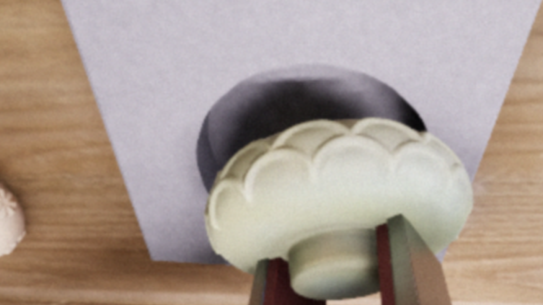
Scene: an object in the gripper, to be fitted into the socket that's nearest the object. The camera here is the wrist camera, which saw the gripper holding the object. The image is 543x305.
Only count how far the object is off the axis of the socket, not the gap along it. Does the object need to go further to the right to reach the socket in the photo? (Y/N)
N

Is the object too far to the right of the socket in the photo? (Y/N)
Y

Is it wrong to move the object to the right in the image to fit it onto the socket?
Yes

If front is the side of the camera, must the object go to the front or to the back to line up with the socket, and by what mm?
To the back, 1.9 mm.

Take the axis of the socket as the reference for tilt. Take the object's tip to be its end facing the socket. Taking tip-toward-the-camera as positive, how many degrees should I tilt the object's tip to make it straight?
-17 degrees

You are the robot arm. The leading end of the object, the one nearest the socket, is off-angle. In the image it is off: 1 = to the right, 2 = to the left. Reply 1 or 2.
2
